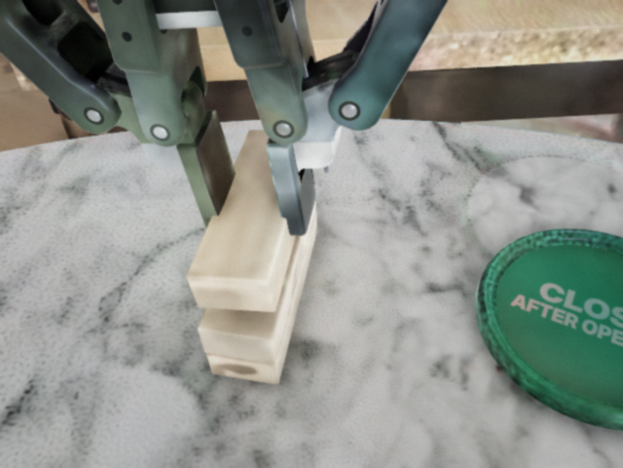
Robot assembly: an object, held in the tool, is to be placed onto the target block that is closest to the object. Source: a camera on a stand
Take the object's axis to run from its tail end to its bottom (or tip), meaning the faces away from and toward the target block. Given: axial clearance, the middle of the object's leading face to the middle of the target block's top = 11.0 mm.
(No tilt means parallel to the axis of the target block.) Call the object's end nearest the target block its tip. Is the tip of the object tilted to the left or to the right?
The tip is tilted to the right.
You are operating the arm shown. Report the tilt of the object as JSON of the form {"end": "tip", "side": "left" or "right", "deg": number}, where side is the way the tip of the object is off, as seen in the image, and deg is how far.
{"end": "tip", "side": "right", "deg": 5.2}
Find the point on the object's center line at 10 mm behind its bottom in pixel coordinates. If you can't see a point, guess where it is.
(259, 204)
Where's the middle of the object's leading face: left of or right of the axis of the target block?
Right
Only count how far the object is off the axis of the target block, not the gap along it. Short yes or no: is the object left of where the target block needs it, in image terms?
No
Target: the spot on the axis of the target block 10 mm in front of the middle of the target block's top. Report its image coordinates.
(260, 229)
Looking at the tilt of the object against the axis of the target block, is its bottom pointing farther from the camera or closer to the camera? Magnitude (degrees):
4.0° closer
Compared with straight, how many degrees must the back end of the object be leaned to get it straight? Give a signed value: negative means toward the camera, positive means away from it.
-4.0°
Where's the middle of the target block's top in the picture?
(262, 248)
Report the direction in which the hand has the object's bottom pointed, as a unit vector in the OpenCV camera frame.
[0.12, 0.72, 0.69]
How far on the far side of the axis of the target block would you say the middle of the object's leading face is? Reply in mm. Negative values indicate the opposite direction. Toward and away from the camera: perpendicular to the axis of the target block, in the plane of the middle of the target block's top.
0.5
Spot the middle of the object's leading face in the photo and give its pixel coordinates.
(264, 225)
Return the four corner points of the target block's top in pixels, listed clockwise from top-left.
(255, 175), (316, 182), (272, 342), (195, 330)
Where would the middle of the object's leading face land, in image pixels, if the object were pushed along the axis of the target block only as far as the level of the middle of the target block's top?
(266, 246)
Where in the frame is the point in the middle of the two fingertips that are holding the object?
(261, 215)
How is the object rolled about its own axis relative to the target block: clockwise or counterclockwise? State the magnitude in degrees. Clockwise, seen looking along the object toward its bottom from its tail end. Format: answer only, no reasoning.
1.3° counterclockwise
